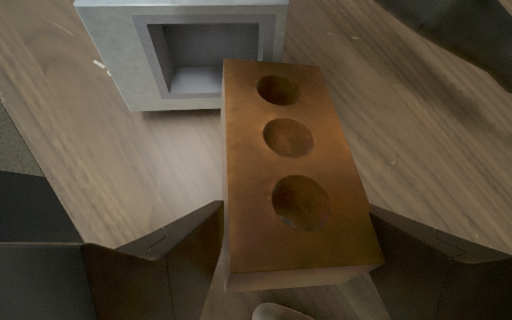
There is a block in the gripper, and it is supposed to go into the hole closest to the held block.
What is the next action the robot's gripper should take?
Turn the block 7 deg anticlockwise, as seen from its tail end. Move the block 28.2 mm to the left and 18.2 mm toward the viewer. Then push it straight in.
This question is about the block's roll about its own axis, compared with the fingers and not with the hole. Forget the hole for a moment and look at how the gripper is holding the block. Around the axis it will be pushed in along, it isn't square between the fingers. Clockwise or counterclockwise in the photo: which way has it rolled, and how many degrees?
clockwise, 11 degrees
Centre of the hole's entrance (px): (211, 62)
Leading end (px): (266, 90)
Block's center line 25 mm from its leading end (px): (271, 123)
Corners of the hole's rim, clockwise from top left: (146, 24), (264, 22), (260, 91), (169, 94)
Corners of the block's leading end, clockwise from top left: (223, 57), (319, 65), (299, 116), (220, 112)
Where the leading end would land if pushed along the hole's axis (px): (265, 87)
